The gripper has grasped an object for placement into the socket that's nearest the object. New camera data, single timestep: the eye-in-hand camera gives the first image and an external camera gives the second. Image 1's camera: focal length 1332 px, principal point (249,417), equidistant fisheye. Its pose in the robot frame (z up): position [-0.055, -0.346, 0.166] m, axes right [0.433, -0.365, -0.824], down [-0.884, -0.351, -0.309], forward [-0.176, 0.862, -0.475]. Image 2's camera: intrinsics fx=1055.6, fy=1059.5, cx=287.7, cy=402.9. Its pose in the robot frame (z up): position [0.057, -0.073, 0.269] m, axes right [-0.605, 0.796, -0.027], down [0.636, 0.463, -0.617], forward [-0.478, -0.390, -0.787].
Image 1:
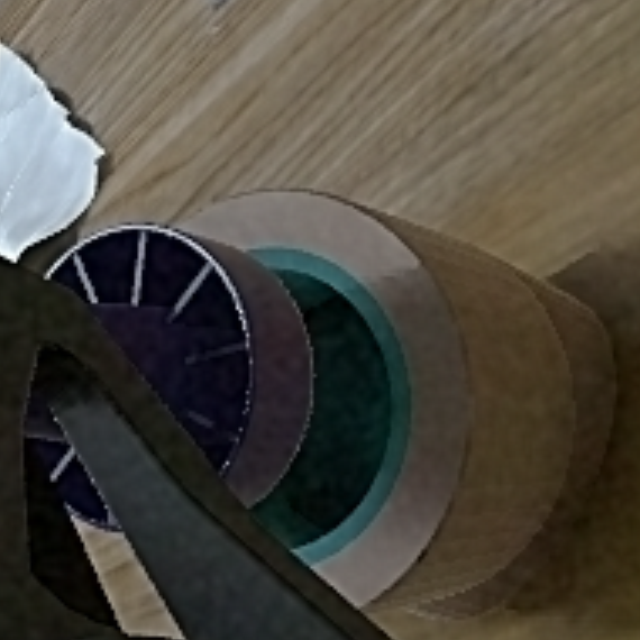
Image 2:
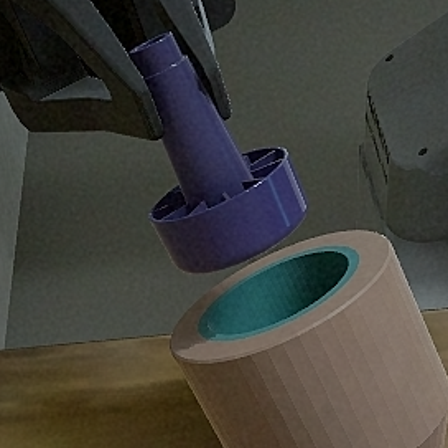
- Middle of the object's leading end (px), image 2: (244,240)
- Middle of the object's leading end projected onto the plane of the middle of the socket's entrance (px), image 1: (266,389)

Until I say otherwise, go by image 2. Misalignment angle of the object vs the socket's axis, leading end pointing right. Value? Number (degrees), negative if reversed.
-1

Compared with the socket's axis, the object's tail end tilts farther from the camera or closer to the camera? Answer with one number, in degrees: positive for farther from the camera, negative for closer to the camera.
-1

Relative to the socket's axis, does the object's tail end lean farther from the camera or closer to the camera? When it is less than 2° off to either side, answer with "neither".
neither
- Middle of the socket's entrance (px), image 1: (262,409)
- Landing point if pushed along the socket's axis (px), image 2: (272,297)
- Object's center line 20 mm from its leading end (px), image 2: (208,165)
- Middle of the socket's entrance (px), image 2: (277,291)
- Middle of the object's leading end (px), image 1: (200,384)
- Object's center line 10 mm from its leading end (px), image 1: (151,379)
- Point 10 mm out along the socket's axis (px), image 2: (260,256)

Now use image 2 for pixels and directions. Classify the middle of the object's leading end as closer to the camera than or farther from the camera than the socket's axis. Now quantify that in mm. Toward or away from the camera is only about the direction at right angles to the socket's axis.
2.2 mm closer
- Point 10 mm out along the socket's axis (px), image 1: (222,407)

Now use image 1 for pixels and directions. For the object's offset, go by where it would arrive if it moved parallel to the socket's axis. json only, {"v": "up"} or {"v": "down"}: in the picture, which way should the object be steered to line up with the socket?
{"v": "down"}

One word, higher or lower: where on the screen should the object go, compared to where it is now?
lower
